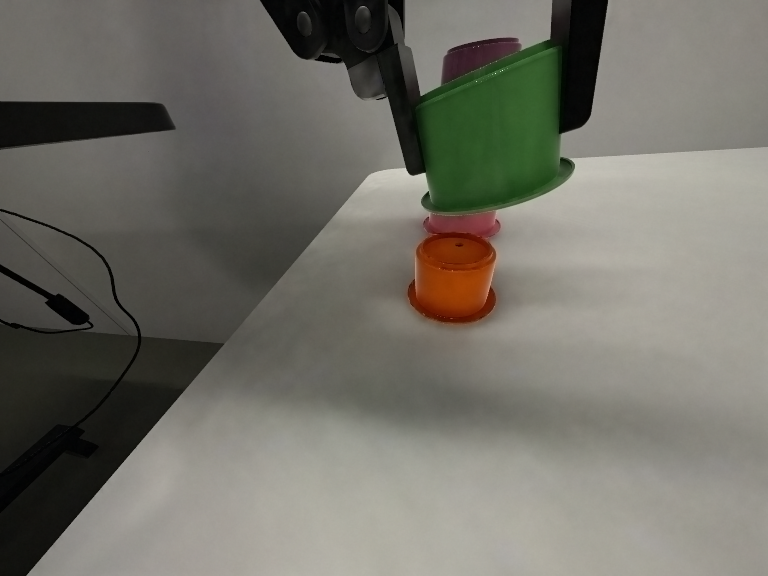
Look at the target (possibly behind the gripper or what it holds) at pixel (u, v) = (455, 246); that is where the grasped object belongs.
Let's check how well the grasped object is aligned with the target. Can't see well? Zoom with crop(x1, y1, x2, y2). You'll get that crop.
crop(320, 40, 640, 360)
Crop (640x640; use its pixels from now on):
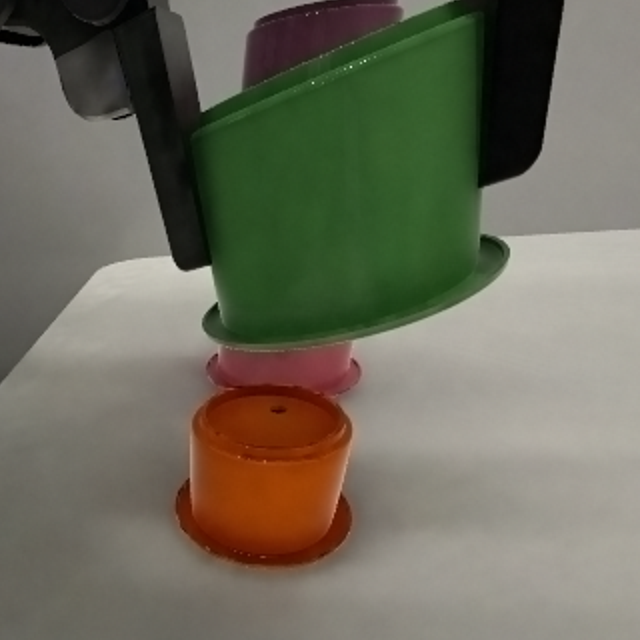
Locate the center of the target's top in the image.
[270, 412]
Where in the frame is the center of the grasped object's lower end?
[336, 294]
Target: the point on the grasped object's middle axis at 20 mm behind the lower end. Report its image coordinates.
[327, 183]
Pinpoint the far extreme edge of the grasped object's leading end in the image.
[335, 259]
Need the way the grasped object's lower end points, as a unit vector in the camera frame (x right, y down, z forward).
[0.32, 0.78, 0.54]
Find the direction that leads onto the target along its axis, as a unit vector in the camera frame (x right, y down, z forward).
[0.08, 0.79, 0.61]
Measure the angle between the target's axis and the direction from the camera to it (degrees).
62
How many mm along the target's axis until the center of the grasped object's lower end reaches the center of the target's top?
31.2 mm
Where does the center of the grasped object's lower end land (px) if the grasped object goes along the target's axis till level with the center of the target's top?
[312, 428]
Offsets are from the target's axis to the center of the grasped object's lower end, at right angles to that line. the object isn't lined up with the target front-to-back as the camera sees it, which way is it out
forward, toward the camera
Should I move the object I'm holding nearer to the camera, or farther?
I should move it farther.
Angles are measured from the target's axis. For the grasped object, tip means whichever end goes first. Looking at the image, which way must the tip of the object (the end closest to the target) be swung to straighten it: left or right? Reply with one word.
left
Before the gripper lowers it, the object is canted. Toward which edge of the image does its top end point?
Left
